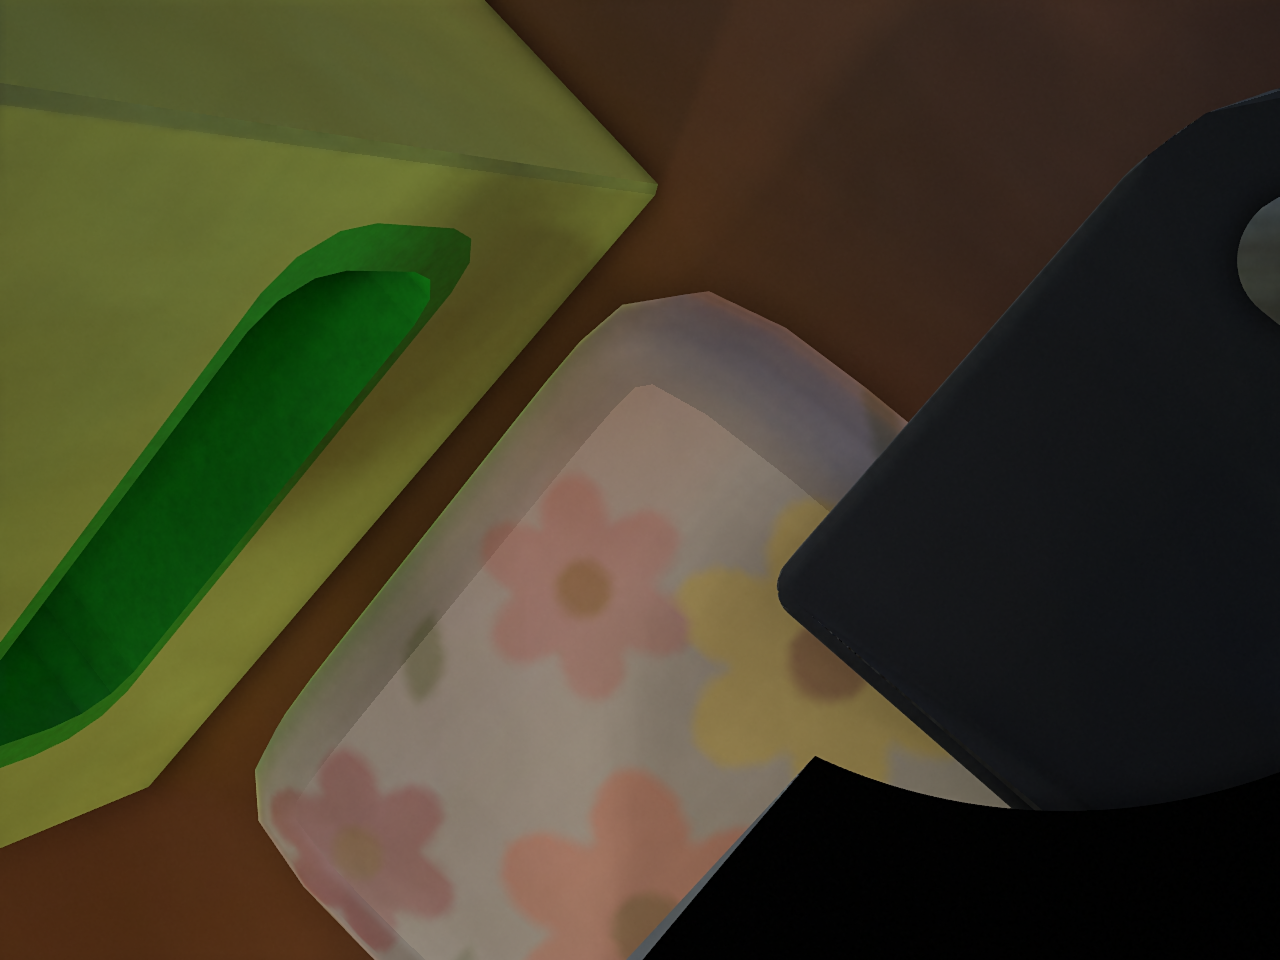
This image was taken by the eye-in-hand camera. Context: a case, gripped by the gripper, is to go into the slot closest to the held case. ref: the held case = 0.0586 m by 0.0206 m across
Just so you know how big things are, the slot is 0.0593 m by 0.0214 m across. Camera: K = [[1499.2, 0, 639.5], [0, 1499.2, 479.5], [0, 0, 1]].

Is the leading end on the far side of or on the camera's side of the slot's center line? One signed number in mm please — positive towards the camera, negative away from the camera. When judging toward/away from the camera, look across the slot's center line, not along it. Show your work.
Leading end at (442, 525), slot at (181, 527)
Gap along the axis ≈ 15.9 mm
Pushed straight in, it lands at (322, 382)
Its miss has a component of 30.4 px towards the camera
Scale that way ≈ 4.65 px/mm
Offset = 30.4 / 4.65 = 6.5 mm
=> +6.5
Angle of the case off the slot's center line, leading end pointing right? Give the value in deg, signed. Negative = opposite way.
-9
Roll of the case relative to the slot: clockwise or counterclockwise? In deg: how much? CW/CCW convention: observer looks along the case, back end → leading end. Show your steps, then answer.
Across its leading end, its midline runs from (278, 737) to (626, 289)
Matched to the slot, that would run from (293, 727) to (615, 291)
So it's rolled about 6° clockwise
=> clockwise, 6°
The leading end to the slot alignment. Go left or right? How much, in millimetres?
left, 16.4 mm
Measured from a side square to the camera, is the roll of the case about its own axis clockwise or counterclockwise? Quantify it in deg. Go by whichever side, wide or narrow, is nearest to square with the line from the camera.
counterclockwise, 22°
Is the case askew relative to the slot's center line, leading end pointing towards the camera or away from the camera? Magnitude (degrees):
towards, 4°
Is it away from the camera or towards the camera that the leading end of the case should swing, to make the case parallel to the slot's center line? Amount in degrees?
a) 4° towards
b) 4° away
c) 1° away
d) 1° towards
b
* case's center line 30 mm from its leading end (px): (728, 779)
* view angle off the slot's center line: 68°
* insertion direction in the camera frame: [-0.65, -0.73, 0.21]
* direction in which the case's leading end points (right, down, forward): [-0.75, -0.65, 0.11]
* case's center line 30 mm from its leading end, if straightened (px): (689, 819)
